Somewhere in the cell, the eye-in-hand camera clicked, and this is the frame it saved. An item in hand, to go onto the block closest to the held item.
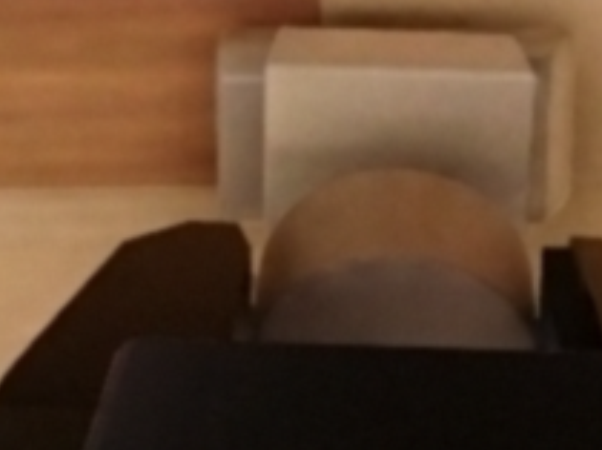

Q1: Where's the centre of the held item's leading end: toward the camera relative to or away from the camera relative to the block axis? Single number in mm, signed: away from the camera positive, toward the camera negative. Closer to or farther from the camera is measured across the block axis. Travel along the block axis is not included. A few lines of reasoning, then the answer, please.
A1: Leading end at (395, 281), block at (395, 196)
Gap along the axis ≈ 17.5 mm
Pushed straight on, it lands at (398, 215)
Its miss has a component of 18.3 px away from the camera
Scale that way ≈ 8.5 px/mm
Offset = 18.3 / 8.5 = 2.2 mm
So: 2.2
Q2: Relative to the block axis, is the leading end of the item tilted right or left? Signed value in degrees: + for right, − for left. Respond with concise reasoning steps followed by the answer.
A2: Leading end at (395, 281)
10 mm back along its center line: (394, 346)
If it were straight, that would be at (392, 326)
The difference has a component of 2.3 px right
At about 10.77 px/mm, that's 2.3 / 10.77 = 0.2 mm
Its tail end leans asin(0.2 / 10) = 1° that way, so its leading end points left
So: -1
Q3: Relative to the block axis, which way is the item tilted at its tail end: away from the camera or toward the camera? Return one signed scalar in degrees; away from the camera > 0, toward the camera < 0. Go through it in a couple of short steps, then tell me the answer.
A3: If it were straight, the item would be seen about 24° from end-on
It's seen about 36° from end-on
Its tail end leans 36 - 24 = 12° away from the camera, so its leading end points toward the camera
So: 12
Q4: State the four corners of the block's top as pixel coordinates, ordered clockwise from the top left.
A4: (262, 62), (537, 72), (522, 325), (260, 315)
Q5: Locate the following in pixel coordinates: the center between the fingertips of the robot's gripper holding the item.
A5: (394, 323)
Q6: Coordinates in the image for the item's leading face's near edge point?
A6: (402, 166)
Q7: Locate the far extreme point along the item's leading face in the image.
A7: (388, 388)
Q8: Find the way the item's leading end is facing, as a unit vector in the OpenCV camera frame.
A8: [0.02, -0.47, 0.88]
